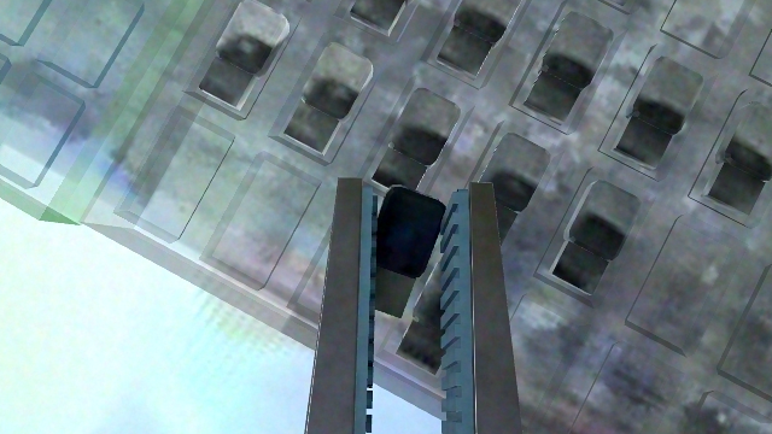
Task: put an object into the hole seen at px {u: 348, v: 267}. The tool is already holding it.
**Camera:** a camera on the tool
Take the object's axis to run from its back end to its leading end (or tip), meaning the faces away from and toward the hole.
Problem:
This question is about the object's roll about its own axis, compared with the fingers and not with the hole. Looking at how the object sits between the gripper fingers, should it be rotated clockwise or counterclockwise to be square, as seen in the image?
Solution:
Counterclockwise

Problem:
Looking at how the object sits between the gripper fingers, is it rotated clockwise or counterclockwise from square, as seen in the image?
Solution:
Clockwise

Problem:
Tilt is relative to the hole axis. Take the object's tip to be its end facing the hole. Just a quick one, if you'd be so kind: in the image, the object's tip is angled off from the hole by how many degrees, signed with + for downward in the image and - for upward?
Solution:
-13°

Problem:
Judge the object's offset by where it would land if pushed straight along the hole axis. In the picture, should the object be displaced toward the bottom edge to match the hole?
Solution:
Yes

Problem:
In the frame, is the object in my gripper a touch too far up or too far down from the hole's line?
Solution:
up

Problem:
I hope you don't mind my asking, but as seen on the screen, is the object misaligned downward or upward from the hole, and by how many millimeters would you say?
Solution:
Upward, 4.8 mm

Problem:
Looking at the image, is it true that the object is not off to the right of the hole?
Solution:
No

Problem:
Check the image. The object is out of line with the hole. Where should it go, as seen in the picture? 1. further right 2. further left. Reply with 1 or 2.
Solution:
2

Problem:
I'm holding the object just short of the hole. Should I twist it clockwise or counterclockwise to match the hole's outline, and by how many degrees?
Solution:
Clockwise, 8 degrees.
